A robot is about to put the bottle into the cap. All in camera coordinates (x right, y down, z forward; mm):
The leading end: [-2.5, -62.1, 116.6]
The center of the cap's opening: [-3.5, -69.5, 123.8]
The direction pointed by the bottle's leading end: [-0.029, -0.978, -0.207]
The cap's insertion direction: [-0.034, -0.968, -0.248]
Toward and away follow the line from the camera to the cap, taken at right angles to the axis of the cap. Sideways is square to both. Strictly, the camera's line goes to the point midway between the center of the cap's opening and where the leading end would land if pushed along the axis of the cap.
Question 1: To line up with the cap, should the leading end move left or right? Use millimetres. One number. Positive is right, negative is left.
-0.7
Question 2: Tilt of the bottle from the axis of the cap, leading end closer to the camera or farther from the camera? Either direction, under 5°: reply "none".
none
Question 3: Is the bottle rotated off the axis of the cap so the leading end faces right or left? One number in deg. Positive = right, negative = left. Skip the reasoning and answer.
0
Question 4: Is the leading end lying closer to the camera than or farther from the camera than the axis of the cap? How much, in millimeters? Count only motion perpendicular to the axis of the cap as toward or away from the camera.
Closer, 8.9 mm
